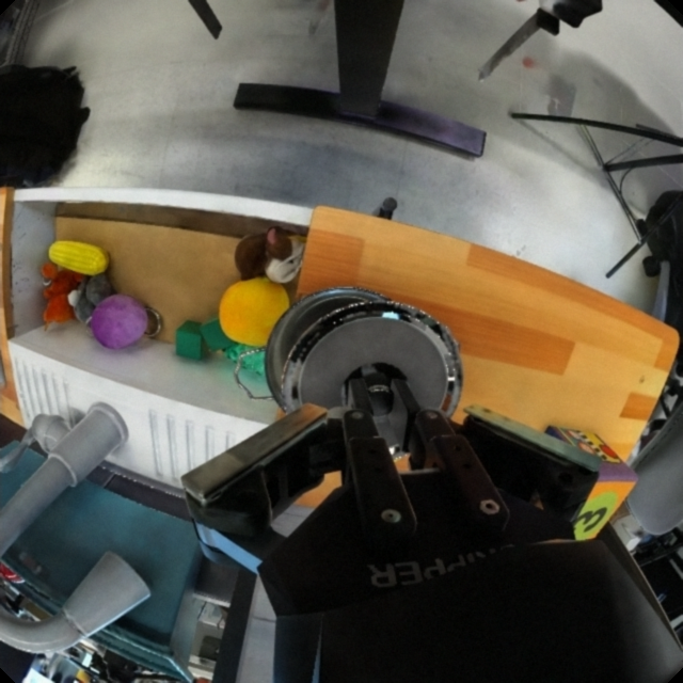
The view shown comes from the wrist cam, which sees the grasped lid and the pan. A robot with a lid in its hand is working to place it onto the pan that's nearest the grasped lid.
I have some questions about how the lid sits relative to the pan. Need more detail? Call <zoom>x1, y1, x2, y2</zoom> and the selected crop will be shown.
<zoom>150, 170, 480, 500</zoom>
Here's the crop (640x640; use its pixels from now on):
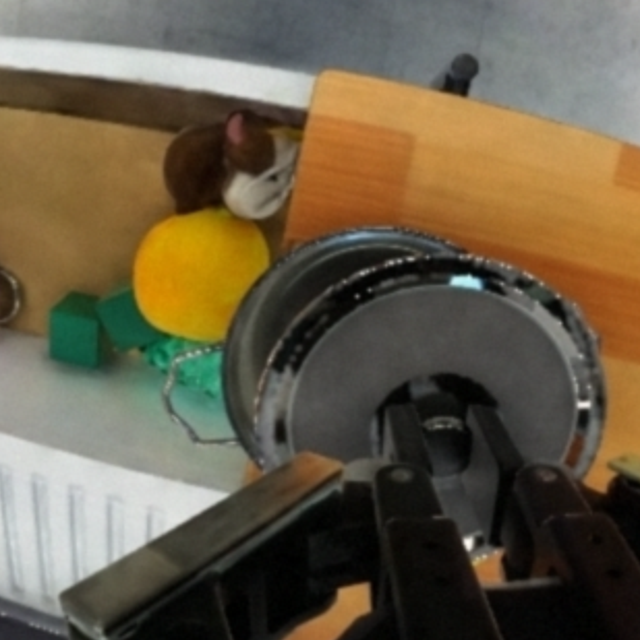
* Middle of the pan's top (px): (379, 388)
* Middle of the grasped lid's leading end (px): (435, 428)
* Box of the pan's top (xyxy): [219, 227, 538, 520]
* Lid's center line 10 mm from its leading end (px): (441, 446)
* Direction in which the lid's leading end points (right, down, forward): [-0.05, -0.34, 0.94]
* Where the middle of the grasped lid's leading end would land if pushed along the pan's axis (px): (429, 394)
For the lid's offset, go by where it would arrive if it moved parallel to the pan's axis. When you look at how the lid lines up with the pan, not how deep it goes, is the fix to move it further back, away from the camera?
No
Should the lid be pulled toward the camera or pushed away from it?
pulled
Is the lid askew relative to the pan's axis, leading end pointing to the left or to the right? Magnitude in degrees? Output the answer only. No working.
Left, 3.0 deg
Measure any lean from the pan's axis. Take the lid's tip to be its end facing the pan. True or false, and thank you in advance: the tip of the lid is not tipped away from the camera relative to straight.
True
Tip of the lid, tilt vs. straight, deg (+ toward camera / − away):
1.9°
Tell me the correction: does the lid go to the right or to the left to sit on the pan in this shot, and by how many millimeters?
To the left, 15.3 millimeters
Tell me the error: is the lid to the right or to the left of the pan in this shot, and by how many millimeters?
To the right, 15.3 millimeters
